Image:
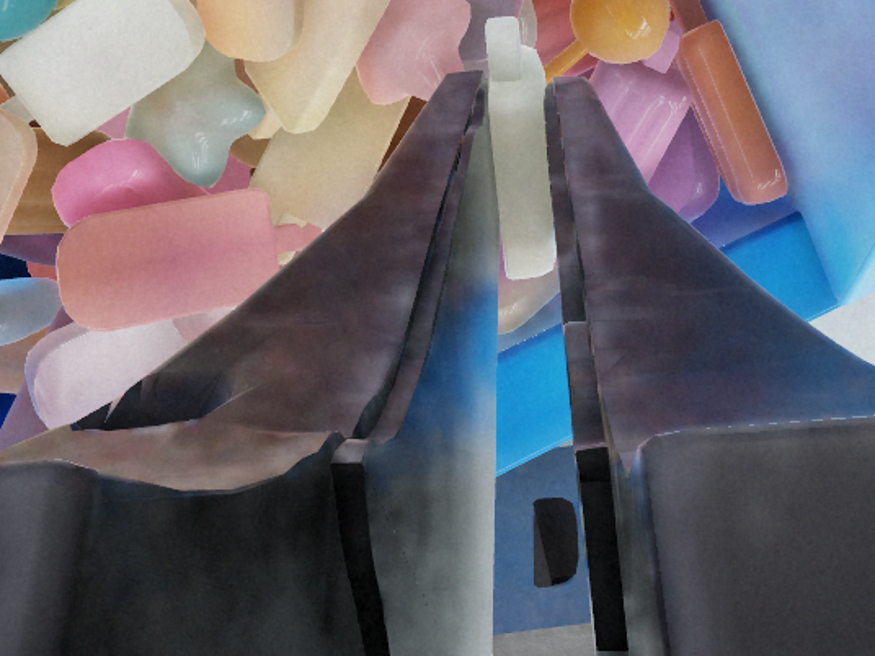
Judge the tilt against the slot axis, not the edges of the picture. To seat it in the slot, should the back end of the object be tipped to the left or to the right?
left

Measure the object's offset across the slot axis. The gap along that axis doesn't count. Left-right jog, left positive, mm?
4.7 mm

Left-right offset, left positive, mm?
-4.7 mm

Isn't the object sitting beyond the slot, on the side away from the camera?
No

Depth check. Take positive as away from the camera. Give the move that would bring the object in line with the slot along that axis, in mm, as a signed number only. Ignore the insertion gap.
+5.9
